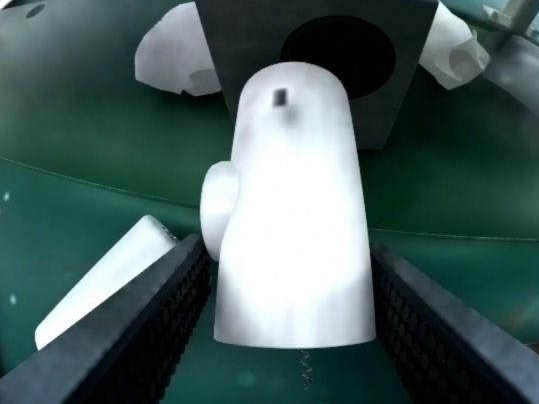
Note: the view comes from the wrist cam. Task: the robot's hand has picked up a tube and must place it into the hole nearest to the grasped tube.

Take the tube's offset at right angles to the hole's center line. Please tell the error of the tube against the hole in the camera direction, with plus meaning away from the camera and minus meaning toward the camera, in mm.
+4 mm

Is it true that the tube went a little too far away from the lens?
Yes

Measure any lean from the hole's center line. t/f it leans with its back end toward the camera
true

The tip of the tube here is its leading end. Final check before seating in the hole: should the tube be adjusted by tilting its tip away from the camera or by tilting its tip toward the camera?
It should be adjusted by tilting its tip 4° toward the camera.

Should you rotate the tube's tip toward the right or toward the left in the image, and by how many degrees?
Toward the right, 5°
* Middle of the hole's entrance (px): [338, 63]
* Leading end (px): [293, 100]
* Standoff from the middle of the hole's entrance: 0.020 m
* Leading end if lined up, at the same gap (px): [339, 96]
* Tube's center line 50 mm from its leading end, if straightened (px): [281, 214]
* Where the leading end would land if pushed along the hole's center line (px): [297, 67]
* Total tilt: 7°
